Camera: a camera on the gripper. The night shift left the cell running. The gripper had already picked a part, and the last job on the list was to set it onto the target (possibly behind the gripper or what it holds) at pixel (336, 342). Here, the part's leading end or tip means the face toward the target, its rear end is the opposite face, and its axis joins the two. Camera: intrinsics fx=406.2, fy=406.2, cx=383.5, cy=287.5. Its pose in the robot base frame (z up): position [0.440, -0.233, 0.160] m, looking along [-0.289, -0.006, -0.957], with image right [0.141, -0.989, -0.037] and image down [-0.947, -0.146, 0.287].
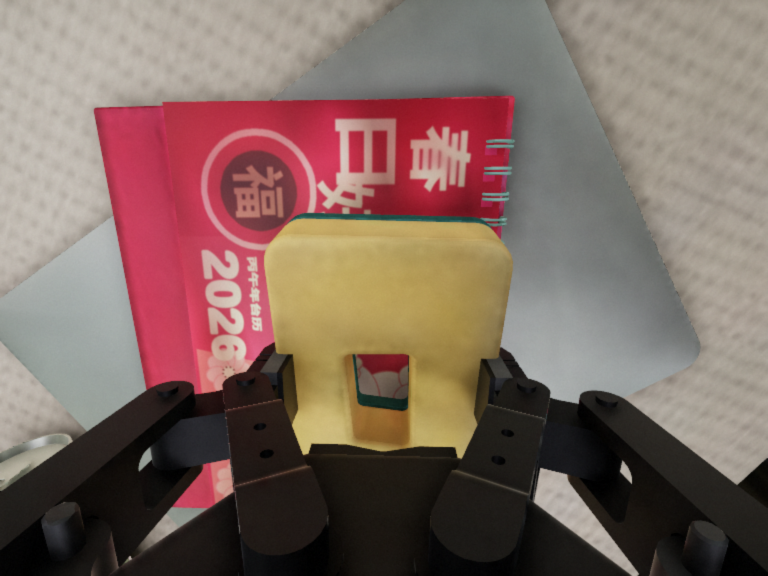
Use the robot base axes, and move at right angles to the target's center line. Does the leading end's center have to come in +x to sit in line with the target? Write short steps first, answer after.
Move right ≈ -22.1 mm, along [-0.08, -1.00, 0.00]
Move away from the camera ≈ 14.0 mm, along [-1.00, 0.08, 0.00]
x: -22.1 × -0.08 + 14.0 × -1.0 = -12.2 mm
So: no
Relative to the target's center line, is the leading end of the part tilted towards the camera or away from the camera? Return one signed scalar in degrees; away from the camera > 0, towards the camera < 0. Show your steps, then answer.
Leading end at (386, 353)
20 mm back along its center line: (385, 385)
If it were straight, that would be at (384, 378)
The difference has a component of 6.6 px away from the camera
At about 2.55 px/mm, that's 6.6 / 2.55 = 2.6 mm
Its rear end leans asin(2.6 / 20) = 7° that way, so its leading end points towards the camera
So: -7
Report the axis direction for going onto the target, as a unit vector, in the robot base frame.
[0.00, 0.00, -1.00]
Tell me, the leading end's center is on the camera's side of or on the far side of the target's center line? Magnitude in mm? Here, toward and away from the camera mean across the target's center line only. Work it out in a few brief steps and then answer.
Leading end at (386, 353), target at (336, 342)
Gap along the axis ≈ 29.4 mm
Pushed straight on, it lands at (388, 325)
Its miss has a component of 27.5 px towards the camera
Scale that way ≈ 1.96 px/mm
Offset = 27.5 / 1.96 = 14.0 mm
So: camera's side, 14.0 mm
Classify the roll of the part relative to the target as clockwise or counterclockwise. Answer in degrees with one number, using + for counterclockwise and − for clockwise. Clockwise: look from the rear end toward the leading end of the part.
-1
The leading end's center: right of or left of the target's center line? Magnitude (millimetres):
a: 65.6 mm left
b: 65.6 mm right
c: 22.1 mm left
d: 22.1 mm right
d
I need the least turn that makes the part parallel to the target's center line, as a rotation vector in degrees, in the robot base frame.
[-2, 8, 0]
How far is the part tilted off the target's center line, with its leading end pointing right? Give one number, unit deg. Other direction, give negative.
-2
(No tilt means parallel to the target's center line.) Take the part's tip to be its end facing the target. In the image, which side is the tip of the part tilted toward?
Left
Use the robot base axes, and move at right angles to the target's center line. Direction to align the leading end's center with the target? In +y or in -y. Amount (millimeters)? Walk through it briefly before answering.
Move right ≈ -22.1 mm, along [-0.08, -1.00, 0.00]
Move away from the camera ≈ 14.0 mm, along [-1.00, 0.08, 0.00]
y: -22.1 × -1.0 + 14.0 × 0.08 = 23.2 mm
So: +y, 23.2 mm
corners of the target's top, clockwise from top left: (155, 95), (510, 97), (471, 525), (213, 515)
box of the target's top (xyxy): [155, 95, 510, 525]
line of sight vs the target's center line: 26°
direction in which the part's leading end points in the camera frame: [0.02, -0.41, 0.91]
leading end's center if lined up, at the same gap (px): (325, 372)
